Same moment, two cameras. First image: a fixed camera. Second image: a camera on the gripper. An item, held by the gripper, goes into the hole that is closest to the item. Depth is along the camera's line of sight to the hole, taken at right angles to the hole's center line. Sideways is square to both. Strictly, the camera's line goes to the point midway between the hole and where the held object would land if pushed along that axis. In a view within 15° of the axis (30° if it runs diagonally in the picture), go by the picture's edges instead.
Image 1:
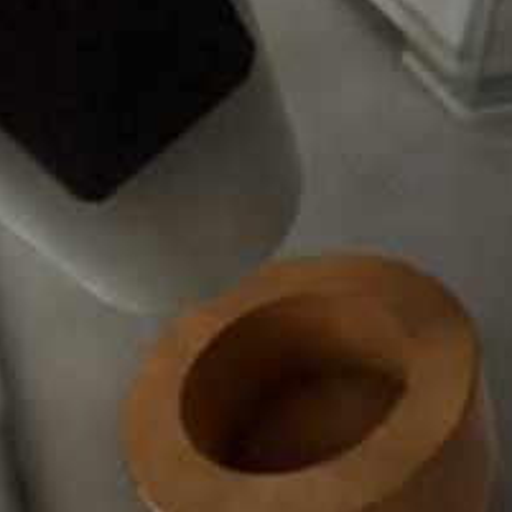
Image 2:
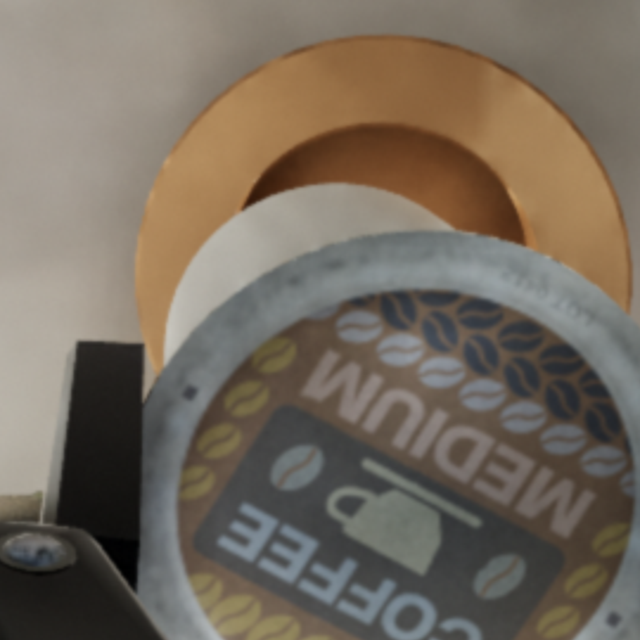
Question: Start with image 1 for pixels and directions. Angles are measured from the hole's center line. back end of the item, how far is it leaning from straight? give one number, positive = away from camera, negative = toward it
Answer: -13°

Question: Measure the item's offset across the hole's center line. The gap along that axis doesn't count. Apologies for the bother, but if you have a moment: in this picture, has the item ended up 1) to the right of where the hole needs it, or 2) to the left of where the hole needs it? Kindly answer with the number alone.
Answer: 2

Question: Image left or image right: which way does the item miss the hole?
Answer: Image left

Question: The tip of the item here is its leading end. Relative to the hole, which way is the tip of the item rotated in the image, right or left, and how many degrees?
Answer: Right, 7 degrees

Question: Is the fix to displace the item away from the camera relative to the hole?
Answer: No

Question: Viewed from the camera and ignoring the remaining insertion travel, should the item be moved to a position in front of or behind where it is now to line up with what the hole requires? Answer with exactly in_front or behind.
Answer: in_front

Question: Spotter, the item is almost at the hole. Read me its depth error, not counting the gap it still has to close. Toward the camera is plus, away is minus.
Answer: -4.6 mm
